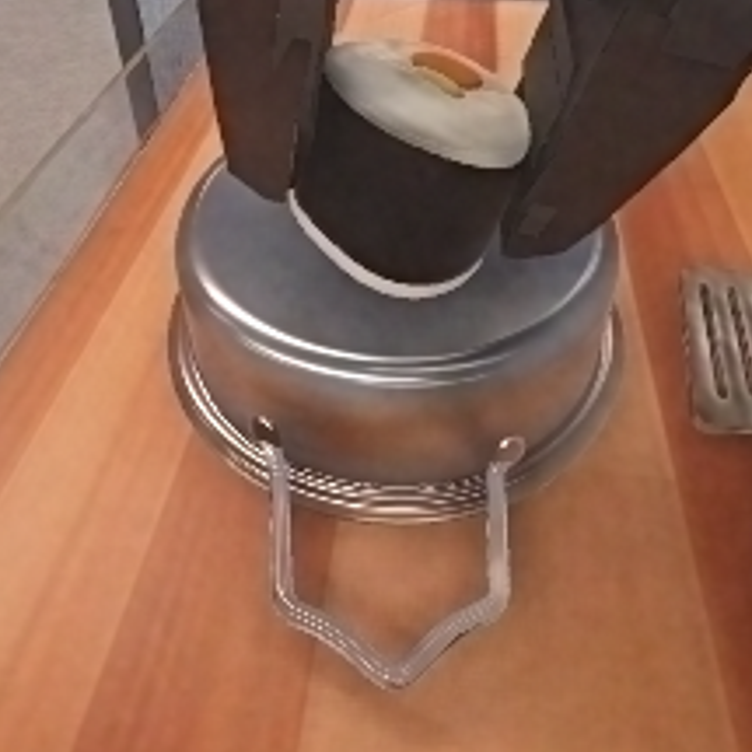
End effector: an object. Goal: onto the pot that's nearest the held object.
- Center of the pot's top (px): [395, 199]
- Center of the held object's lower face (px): [387, 219]
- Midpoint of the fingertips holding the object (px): [403, 161]
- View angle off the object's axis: 54 deg
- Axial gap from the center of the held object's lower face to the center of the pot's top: 8.9 mm
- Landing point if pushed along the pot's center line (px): [387, 257]
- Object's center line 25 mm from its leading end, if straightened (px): [389, 90]

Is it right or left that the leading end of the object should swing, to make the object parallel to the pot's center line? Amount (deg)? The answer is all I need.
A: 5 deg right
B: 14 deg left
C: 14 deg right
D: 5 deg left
C

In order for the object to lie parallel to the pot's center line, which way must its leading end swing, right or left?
Right

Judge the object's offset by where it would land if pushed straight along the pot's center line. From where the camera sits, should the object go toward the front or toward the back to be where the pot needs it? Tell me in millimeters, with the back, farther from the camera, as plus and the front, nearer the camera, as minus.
+16.2 mm

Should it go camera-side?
No.

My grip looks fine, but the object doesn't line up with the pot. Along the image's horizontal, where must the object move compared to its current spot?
To the right of it.

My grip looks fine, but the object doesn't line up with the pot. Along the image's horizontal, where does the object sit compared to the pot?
To the left of it.
